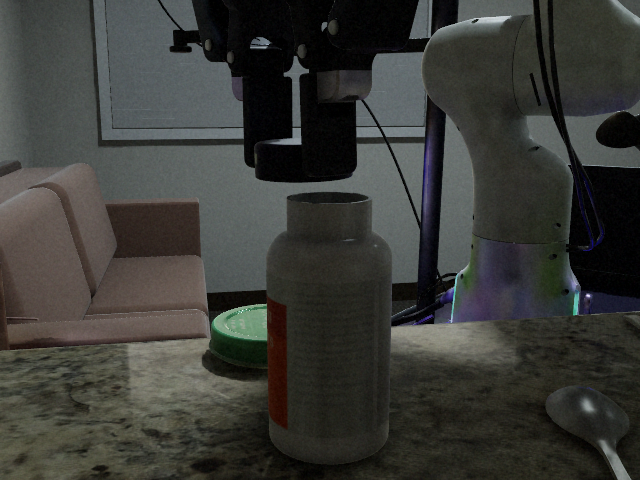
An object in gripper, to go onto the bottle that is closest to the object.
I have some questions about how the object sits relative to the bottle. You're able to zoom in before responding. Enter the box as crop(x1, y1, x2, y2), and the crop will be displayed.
crop(200, 100, 420, 320)
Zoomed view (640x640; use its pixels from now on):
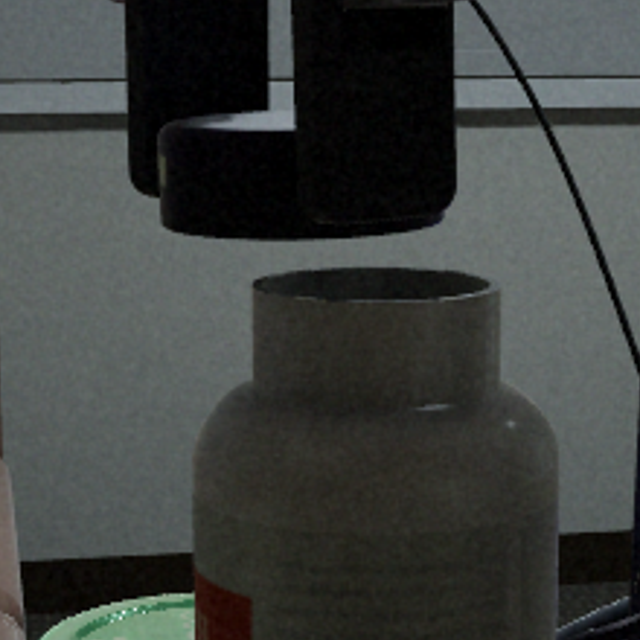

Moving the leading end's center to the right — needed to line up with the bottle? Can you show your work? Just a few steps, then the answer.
Leading end at (302, 222), bottle at (376, 283)
Gap along the axis ≈ 7.0 mm
Pushed straight on, it lands at (303, 271)
Its miss has a component of 73.5 px to the left
Scale that way ≈ 7.19 px/mm
Offset = 73.5 / 7.19 = 10.2 mm
Answer: yes

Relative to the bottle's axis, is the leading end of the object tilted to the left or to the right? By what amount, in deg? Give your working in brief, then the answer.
Leading end at (302, 222)
10 mm back along its center line: (301, 151)
If it were straight, that would be at (302, 151)
The difference has a component of 1.3 px to the left
At about 7.12 px/mm, that's 1.3 / 7.12 = 0.2 mm
Its tail end leans asin(0.2 / 10) = 1° that way, so its leading end points to the right
Answer: right, 1°

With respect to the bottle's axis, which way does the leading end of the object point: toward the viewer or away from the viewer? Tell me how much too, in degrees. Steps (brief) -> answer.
If it were straight, the object would be seen about 84° from end-on
It's seen about 83° from end-on
Its tail end leans 84 - 83 = 1° toward the viewer, so its leading end points away from the viewer
Answer: away, 1°

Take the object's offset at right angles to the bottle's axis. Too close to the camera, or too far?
Too far.

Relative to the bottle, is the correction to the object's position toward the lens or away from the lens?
Toward the lens
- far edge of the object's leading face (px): (305, 206)
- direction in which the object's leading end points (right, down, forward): [0.02, 0.98, 0.21]
